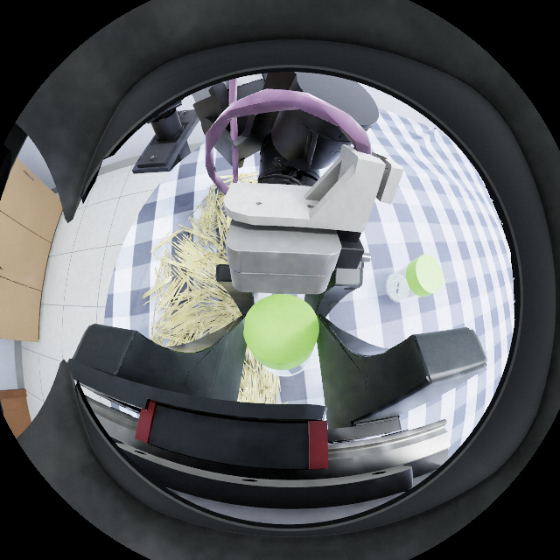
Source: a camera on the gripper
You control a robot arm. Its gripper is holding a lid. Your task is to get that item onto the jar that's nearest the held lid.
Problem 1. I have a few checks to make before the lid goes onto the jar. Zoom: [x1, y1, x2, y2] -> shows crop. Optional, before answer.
[220, 250, 370, 400]
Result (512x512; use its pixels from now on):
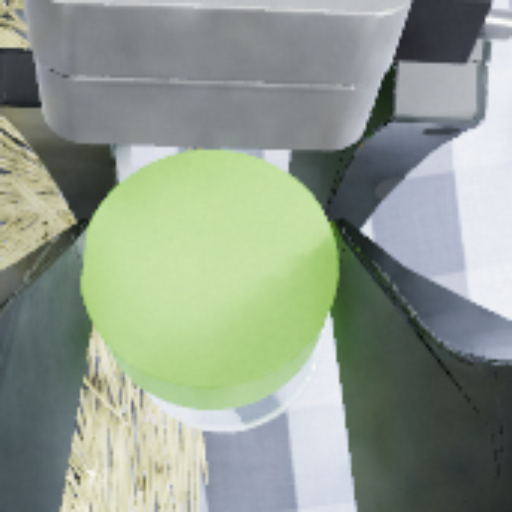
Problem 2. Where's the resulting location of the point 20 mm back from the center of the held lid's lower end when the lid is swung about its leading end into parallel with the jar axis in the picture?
(219, 300)
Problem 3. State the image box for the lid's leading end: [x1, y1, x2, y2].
[98, 197, 325, 411]
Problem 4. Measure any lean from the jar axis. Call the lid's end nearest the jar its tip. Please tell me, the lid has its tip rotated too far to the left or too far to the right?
Too far to the right.
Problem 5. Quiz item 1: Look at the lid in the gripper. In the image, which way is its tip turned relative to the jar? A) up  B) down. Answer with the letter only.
B
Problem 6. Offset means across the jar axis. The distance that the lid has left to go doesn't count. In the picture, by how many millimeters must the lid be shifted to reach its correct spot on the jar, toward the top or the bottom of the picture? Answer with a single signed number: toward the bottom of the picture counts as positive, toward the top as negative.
+8.7 mm
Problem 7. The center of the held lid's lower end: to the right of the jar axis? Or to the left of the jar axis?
left
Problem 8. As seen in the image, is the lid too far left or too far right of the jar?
Too far left
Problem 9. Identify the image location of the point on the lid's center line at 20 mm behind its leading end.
(208, 262)
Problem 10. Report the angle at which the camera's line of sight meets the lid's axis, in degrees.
20.1 degrees
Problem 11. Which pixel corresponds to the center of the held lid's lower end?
(211, 298)
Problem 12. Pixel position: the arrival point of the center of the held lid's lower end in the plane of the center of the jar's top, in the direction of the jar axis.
(208, 298)
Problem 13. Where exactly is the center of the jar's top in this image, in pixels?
(227, 335)
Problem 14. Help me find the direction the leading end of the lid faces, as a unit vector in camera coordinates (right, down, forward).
[0.04, 0.58, 0.81]
